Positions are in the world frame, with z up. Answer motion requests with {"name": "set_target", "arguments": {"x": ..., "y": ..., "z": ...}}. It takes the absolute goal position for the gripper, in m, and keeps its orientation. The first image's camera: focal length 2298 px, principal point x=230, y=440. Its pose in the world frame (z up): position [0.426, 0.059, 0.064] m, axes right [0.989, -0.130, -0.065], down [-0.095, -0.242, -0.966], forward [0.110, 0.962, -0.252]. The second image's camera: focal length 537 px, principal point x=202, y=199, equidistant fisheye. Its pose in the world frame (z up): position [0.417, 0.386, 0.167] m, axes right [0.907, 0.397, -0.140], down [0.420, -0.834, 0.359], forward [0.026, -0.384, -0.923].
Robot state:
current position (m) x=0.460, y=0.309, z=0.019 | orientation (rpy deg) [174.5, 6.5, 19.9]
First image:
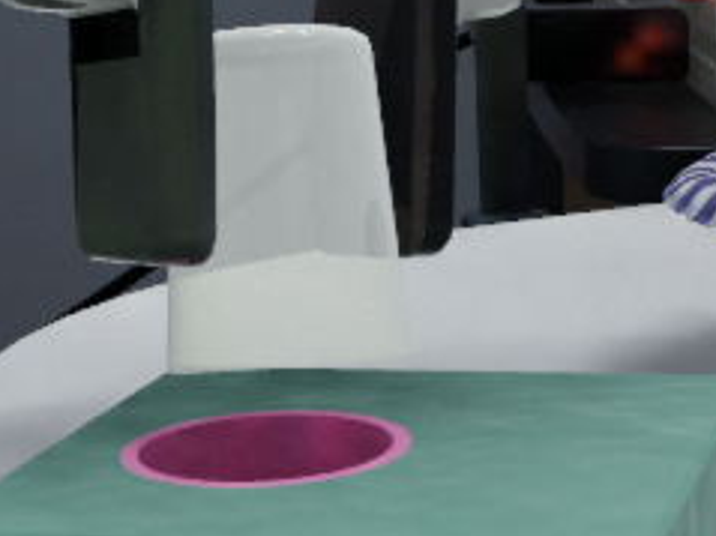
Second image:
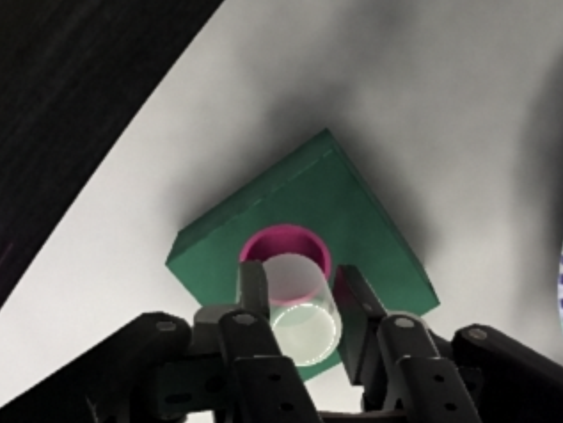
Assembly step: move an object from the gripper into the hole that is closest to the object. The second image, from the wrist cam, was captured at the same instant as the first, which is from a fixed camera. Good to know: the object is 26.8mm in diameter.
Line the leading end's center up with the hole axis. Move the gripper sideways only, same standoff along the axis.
{"name": "set_target", "arguments": {"x": 0.457, "y": 0.312, "z": 0.019}}

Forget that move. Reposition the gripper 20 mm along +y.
{"name": "set_target", "arguments": {"x": 0.460, "y": 0.329, "z": 0.019}}
